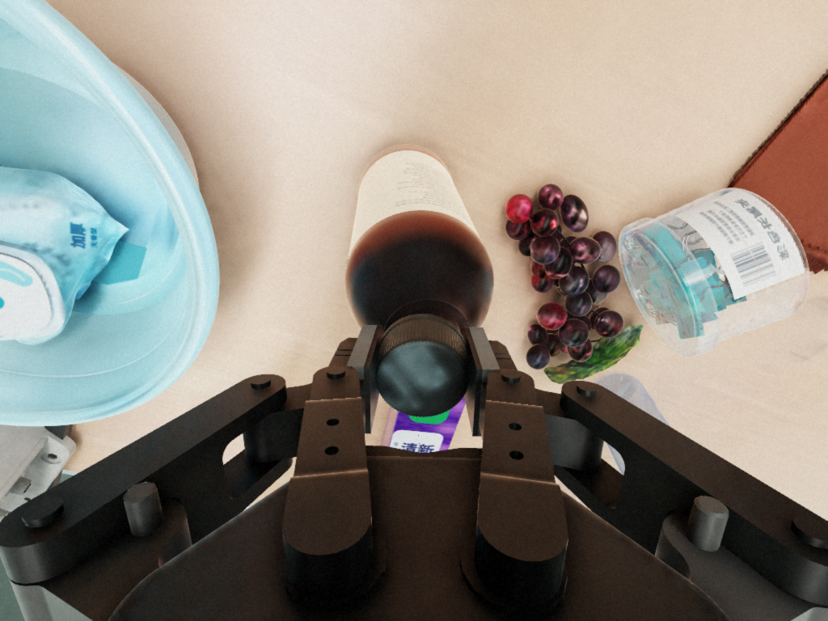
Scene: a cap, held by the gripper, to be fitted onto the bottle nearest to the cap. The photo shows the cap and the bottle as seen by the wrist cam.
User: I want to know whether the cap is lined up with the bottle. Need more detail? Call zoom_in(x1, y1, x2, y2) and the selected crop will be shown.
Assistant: zoom_in(310, 270, 500, 460)
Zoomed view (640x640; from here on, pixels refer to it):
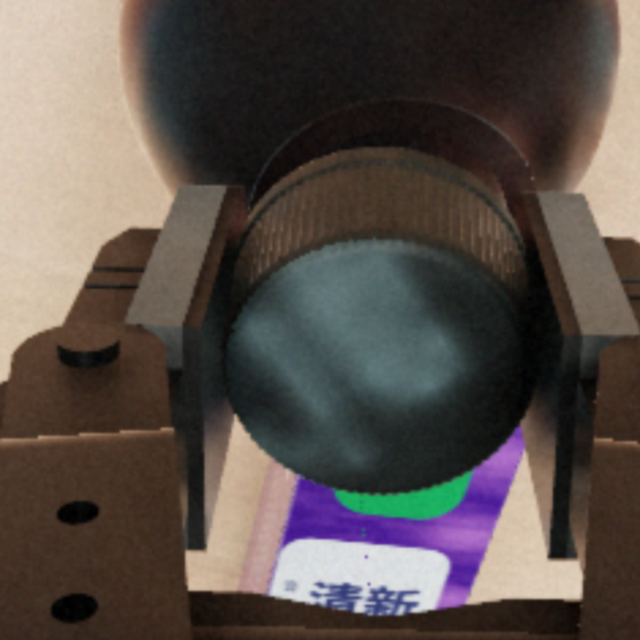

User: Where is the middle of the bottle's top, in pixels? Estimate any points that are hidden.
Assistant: [394, 225]

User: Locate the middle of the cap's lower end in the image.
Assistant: [380, 278]

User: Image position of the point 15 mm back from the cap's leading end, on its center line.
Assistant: [379, 360]

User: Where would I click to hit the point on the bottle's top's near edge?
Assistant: [378, 102]

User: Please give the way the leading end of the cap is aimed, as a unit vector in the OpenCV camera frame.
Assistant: [0.02, -0.43, 0.90]

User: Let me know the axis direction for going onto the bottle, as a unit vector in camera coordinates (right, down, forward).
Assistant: [-0.06, -0.55, 0.83]

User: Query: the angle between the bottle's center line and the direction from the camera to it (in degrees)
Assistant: 37.3°

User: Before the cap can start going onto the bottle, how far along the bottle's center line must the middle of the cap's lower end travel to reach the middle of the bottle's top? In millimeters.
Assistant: 9.1 mm

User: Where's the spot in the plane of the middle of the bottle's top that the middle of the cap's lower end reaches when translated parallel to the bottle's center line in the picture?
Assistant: [373, 225]

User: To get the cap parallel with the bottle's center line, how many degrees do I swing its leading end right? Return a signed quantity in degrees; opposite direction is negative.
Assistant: -3.9

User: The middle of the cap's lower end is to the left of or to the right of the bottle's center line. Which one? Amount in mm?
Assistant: left, 2.2 mm

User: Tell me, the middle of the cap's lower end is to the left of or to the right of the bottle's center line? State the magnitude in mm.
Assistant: left, 2.2 mm

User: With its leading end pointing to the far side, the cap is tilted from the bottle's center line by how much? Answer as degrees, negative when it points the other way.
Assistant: +8.4

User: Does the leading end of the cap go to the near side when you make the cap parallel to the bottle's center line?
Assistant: yes
